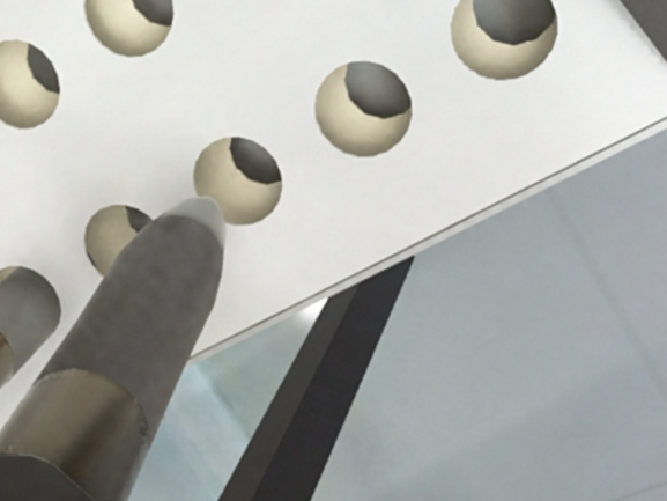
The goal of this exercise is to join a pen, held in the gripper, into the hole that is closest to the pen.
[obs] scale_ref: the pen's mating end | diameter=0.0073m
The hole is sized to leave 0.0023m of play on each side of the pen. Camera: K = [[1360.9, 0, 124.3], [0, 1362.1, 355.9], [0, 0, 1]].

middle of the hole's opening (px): [237, 182]
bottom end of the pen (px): [206, 206]
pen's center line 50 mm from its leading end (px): [83, 428]
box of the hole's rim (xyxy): [192, 136, 281, 225]
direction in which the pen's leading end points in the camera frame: [0.25, -0.45, 0.86]
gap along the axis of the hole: 22.5 mm
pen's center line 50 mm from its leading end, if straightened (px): [31, 404]
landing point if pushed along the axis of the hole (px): [257, 148]
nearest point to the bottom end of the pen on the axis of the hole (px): [184, 242]
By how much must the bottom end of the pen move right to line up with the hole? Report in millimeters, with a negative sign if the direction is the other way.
-2.5
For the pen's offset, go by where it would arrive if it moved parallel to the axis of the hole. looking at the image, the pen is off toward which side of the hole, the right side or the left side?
the right side
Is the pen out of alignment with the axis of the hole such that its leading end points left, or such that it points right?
left
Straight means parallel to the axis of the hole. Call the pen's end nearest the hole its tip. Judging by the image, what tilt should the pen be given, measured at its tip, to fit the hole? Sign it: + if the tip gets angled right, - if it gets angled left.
5°
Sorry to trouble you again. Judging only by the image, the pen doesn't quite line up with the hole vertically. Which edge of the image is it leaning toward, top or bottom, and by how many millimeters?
Top, 4.7 mm
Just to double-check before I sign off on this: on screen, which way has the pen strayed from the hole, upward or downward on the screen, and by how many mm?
Upward, 4.7 mm
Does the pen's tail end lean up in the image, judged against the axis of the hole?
no
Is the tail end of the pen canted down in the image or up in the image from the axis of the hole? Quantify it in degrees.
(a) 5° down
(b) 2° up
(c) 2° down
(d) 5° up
c
